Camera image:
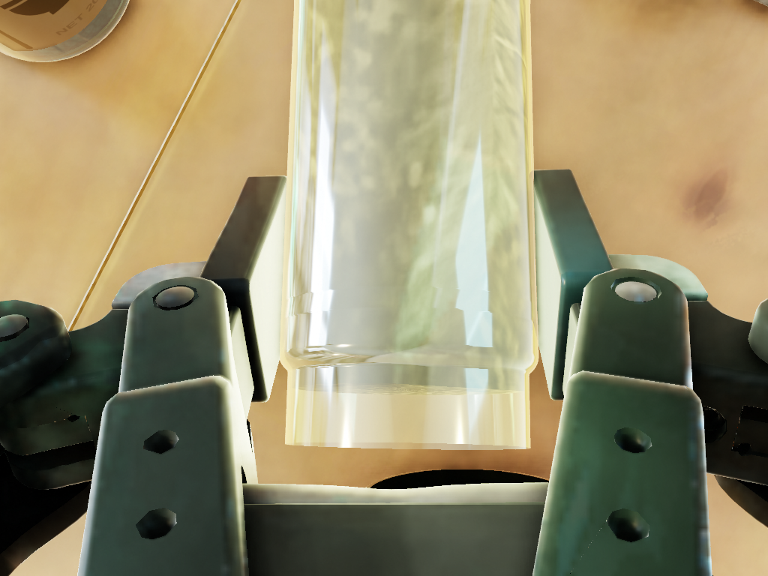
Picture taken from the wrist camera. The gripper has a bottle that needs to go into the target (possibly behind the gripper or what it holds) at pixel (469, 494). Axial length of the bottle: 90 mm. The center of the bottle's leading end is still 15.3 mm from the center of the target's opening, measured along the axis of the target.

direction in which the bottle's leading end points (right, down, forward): [-0.02, 0.98, -0.18]
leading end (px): (407, 445)

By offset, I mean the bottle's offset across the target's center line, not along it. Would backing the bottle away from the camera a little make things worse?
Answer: No

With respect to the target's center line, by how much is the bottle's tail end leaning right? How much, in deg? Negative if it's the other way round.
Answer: 1

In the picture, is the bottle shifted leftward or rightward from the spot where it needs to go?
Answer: It's shifted leftward.

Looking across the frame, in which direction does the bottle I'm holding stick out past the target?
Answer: To the left.

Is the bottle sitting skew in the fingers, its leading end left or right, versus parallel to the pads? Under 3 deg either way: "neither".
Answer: neither
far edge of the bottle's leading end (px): (411, 442)
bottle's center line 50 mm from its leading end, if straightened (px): (404, 141)

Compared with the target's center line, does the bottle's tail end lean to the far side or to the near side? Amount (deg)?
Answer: far side, 10 deg

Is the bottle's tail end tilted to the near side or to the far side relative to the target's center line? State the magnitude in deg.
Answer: far side, 10 deg
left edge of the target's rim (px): (365, 492)
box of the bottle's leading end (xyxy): [285, 442, 530, 449]
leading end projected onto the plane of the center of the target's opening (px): (407, 539)
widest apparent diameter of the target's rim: 212 px
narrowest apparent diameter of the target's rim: 57 px
